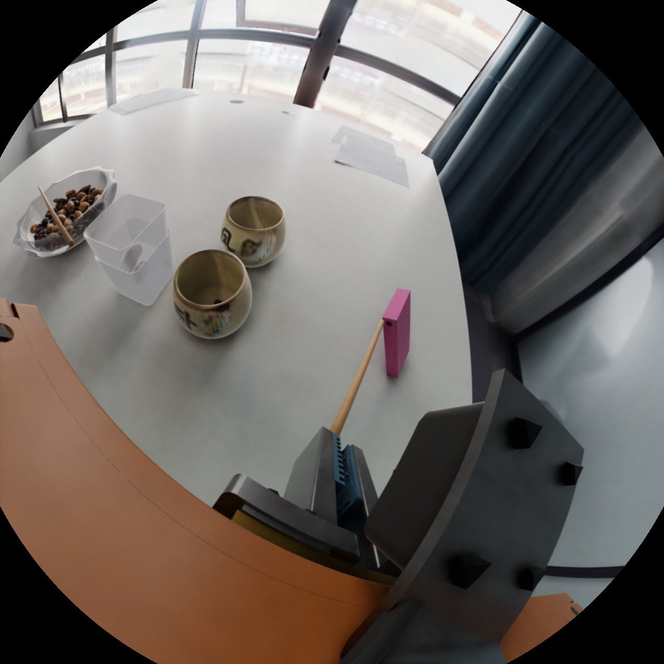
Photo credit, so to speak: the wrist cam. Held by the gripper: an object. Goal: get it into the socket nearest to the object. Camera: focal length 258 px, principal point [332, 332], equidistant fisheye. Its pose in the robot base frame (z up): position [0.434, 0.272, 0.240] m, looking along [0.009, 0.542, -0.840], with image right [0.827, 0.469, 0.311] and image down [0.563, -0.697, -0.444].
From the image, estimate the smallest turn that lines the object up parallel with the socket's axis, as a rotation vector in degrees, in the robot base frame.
[17, 0, 0]
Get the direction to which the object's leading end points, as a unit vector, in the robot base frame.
[0.00, 0.96, -0.29]
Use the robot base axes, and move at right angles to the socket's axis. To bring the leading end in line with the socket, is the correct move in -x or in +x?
+x
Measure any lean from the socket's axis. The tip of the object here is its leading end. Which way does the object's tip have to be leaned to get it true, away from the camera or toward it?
Toward
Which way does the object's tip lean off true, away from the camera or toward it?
Away
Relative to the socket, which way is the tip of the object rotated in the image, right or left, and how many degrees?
Left, 3 degrees
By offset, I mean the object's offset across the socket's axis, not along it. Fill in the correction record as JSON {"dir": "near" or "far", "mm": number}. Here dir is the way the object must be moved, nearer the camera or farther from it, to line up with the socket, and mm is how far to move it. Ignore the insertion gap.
{"dir": "far", "mm": 5.0}
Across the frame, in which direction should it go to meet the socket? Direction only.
right
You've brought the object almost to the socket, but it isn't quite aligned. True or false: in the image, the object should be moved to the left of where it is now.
False
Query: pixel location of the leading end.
[382, 320]
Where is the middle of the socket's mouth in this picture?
[388, 323]
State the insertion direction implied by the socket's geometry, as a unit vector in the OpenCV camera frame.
[0.47, -0.70, 0.54]
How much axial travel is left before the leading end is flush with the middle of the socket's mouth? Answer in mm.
4.6 mm
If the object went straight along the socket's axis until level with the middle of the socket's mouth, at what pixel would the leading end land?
[384, 317]
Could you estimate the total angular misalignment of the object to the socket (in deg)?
17°
